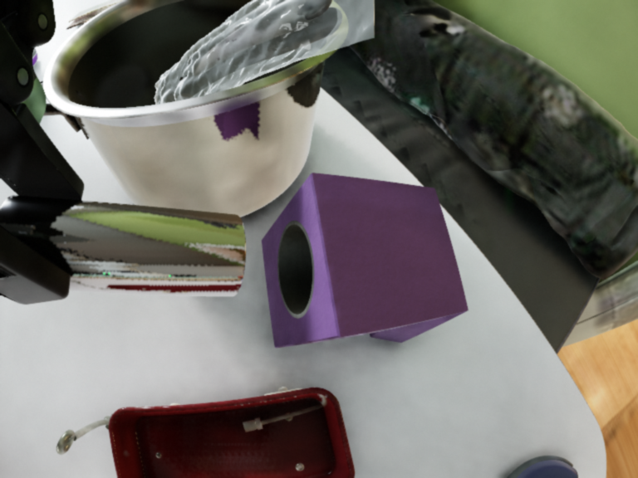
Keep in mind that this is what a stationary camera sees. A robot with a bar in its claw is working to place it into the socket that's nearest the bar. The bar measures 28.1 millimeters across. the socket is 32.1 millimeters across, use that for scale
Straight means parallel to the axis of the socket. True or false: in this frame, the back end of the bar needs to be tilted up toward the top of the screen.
False
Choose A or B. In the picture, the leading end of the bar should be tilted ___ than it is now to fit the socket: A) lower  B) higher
B
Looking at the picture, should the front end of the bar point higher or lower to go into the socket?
higher
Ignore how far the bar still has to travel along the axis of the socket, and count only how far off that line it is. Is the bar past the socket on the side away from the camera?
Yes
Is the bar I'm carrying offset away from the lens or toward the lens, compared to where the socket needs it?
It's offset away from the lens.
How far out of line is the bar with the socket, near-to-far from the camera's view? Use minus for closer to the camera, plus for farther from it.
+2.9 mm
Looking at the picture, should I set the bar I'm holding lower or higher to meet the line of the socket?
lower
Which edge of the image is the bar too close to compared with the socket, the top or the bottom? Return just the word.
top
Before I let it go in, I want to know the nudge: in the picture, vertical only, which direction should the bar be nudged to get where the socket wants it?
Down
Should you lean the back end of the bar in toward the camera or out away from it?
away
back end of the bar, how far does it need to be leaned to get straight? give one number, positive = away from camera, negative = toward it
+6°
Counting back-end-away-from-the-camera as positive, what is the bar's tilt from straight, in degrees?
-6 degrees
